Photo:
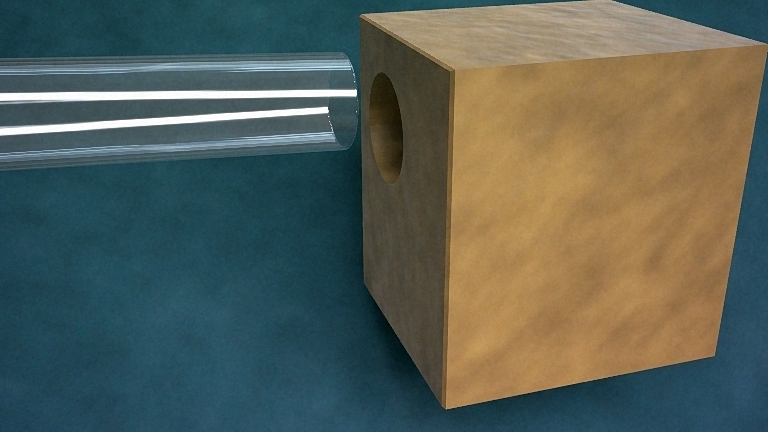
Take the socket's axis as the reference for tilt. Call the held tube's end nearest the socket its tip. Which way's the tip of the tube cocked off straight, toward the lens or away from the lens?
Away
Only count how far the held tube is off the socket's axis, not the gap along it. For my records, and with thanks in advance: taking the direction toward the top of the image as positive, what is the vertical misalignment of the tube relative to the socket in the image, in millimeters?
+6 mm
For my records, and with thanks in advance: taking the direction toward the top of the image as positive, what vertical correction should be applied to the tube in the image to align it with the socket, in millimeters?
-6 mm
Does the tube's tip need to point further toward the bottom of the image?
No
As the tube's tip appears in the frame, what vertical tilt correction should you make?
Tip tilted up
